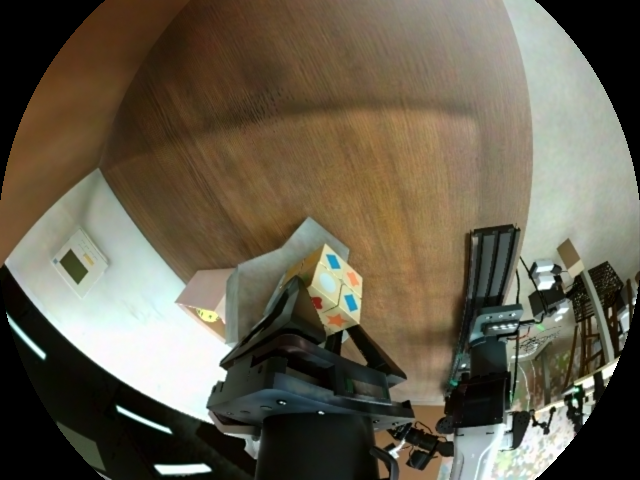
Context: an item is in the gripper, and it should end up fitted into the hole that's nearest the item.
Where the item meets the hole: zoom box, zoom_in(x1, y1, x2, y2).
zoom_in(230, 210, 370, 350)
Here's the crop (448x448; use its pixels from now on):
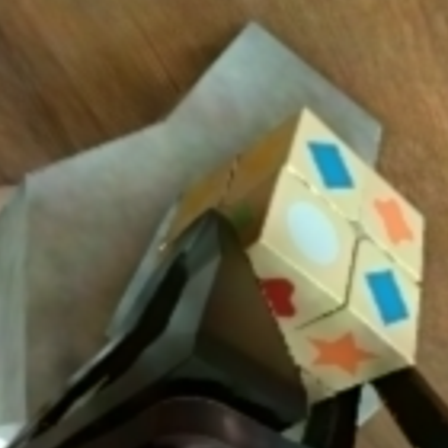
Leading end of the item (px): (224,302)
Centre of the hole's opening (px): (217,306)
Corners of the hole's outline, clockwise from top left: (181,188), (311,280), (258,426), (103,334)
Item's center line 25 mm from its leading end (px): (286,269)
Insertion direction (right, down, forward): [-0.57, 0.46, 0.68]
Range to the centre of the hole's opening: 20.9 cm
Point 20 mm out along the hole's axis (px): (254,289)
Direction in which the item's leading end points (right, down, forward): [-0.69, 0.52, 0.51]
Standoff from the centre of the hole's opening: 8 mm
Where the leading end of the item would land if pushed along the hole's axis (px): (209,309)
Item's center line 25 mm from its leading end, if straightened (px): (274,279)
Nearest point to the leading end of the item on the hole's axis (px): (232,299)
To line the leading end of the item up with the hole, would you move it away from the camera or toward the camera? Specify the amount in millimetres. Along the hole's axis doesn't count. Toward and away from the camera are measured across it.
Away, 3 mm
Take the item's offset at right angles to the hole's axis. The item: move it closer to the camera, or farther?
Farther
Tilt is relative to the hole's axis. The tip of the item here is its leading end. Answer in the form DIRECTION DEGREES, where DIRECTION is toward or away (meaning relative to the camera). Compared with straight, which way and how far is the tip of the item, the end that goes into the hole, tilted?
toward 12
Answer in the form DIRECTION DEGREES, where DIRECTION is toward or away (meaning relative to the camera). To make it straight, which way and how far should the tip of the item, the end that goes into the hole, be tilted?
away 12
